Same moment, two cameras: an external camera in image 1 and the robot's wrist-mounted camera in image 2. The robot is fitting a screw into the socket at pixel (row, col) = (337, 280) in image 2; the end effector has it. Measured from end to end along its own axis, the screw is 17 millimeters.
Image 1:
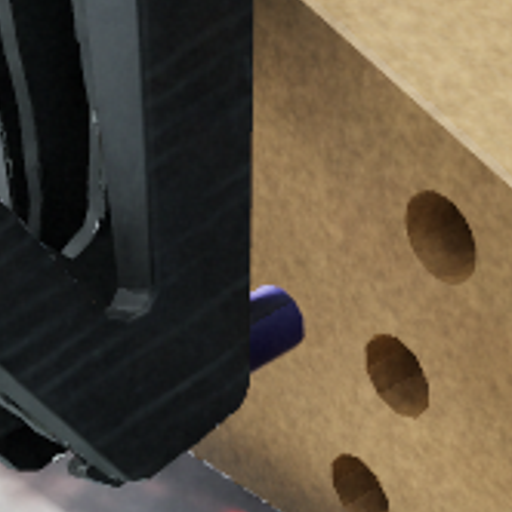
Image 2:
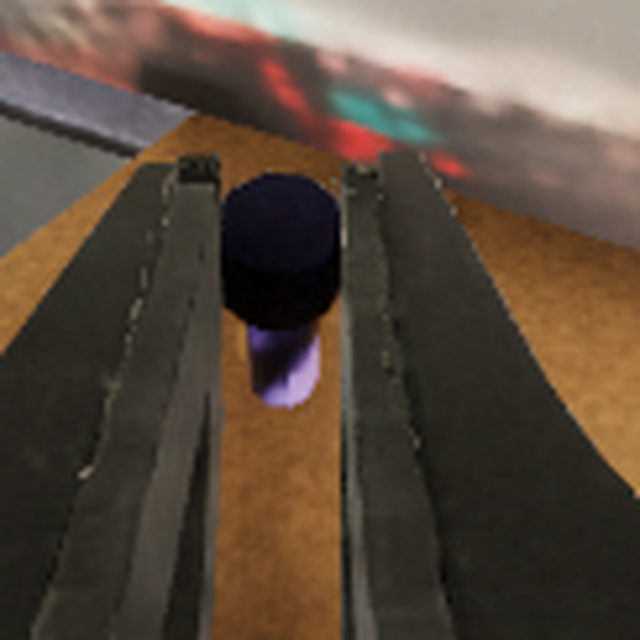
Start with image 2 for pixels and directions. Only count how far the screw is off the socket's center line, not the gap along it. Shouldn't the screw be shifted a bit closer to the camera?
No
